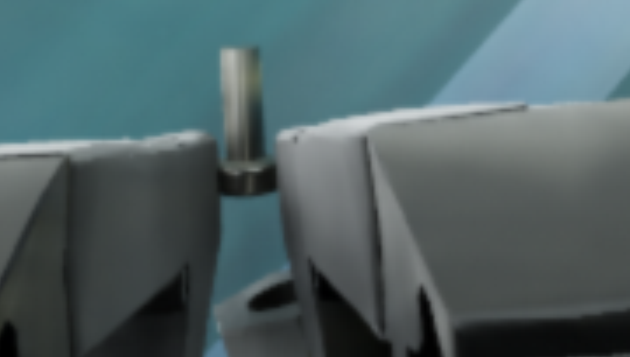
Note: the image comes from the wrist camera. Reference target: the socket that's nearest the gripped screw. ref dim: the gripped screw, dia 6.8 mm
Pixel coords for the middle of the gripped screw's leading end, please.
(248, 190)
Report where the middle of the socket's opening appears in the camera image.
(283, 293)
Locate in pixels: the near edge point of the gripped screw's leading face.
(251, 198)
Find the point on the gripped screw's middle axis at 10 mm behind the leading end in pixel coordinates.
(243, 89)
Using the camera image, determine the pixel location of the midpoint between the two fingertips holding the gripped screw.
(247, 165)
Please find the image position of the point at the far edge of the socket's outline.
(280, 282)
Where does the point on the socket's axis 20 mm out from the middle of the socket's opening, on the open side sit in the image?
(223, 102)
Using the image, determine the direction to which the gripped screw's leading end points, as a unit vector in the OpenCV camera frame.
[0.05, 1.00, 0.00]
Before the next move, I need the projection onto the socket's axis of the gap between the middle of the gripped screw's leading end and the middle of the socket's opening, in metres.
0.0109 m
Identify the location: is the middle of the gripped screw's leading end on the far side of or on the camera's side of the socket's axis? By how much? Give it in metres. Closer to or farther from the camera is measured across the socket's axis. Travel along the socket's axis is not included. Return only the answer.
far side, 0.0001 m
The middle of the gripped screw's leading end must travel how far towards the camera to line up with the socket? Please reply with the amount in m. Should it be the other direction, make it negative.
+0.0001
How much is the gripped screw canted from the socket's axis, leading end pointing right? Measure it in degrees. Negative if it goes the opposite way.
-14
